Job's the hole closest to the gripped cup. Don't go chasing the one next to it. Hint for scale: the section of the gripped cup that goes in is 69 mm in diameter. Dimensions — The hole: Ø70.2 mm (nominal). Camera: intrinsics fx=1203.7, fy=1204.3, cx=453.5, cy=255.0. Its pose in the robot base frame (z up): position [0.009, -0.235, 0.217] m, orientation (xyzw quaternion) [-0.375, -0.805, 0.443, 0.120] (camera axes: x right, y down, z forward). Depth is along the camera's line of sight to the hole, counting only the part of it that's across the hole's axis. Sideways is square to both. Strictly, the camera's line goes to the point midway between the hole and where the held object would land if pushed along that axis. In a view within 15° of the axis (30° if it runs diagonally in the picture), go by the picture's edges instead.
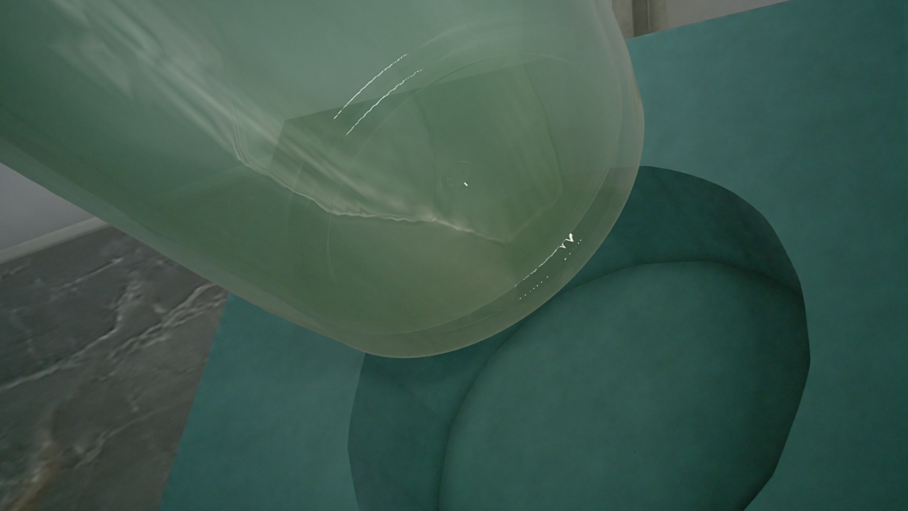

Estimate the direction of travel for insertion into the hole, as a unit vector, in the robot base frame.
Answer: [-0.44, 0.09, -0.89]
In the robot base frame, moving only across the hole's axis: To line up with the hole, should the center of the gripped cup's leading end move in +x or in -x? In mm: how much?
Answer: +x, 16.3 mm
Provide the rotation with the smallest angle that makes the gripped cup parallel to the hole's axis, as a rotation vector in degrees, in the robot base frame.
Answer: [0, -1, 0]
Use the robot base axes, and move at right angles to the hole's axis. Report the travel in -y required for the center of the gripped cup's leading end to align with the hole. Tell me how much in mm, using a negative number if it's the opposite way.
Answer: -25.6
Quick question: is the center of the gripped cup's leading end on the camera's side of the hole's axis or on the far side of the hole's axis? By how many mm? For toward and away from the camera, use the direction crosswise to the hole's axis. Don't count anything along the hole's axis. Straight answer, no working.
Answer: Far side, 29.9 mm
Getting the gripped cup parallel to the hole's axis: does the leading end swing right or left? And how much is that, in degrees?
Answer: Left, 1 deg
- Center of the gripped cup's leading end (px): x=464, y=186
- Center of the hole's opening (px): x=558, y=370
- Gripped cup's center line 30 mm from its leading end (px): x=353, y=62
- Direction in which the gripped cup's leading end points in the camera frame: [0.51, 0.52, 0.69]
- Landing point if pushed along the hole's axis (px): x=498, y=225
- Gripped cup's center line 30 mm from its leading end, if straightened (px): x=356, y=59
